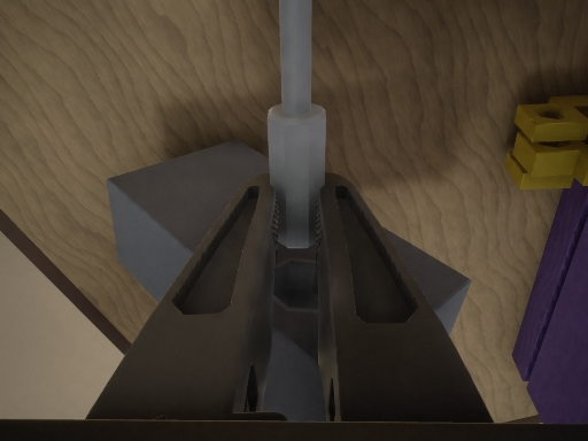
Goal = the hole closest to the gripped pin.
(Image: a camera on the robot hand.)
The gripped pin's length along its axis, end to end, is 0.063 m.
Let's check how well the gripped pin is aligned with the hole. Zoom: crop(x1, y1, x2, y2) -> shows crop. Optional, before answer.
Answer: crop(180, 0, 530, 350)
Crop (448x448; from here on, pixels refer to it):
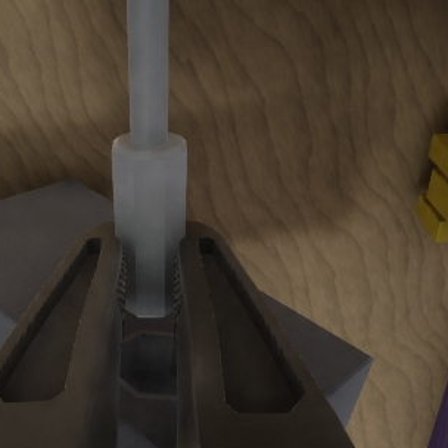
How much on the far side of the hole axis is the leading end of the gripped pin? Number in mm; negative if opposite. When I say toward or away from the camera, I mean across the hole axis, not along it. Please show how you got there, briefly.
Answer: Leading end at (151, 301), hole at (157, 362)
Gap along the axis ≈ 10.6 mm
Pushed straight in, it lands at (146, 344)
Its miss has a component of 16.7 px away from the camera
Scale that way ≈ 3.39 px/mm
Offset = 16.7 / 3.39 = 4.9 mm
=> 4.9
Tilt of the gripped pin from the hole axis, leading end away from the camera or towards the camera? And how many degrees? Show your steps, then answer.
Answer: If it were straight, the gripped pin would be seen about 53° from end-on
It's seen about 55° from end-on
Its back end leans 55 - 53 = 2° away from the camera, so its leading end points towards the camera
=> 2° towards
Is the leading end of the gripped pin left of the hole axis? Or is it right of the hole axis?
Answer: Left
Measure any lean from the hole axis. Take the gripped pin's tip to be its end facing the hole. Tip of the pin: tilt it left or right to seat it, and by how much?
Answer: Left by 6°
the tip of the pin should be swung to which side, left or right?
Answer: left
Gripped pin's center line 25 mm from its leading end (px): (149, 179)
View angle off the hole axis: 48°
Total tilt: 7°
